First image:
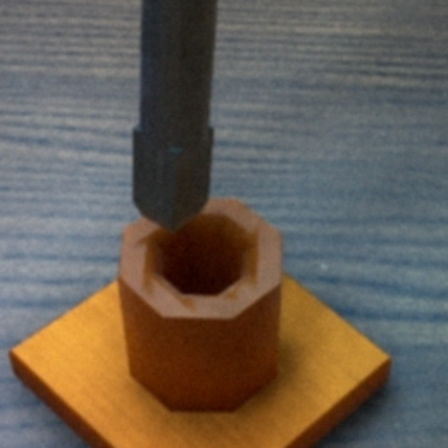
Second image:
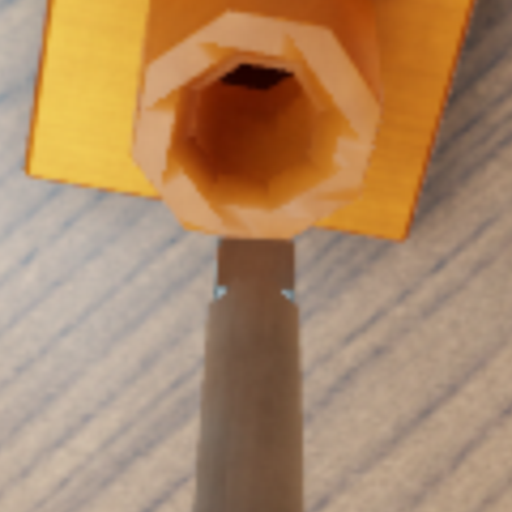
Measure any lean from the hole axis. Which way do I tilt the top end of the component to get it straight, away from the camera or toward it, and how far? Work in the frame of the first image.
Toward the camera, 6.2 degrees
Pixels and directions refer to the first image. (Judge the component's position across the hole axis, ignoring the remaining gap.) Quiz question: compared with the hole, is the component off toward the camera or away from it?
Toward it
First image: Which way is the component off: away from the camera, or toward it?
toward
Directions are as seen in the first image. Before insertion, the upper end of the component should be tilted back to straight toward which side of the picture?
Left
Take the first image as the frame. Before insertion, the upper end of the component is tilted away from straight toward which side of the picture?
Right
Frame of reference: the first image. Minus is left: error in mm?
-5 mm
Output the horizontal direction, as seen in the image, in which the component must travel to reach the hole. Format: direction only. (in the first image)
right
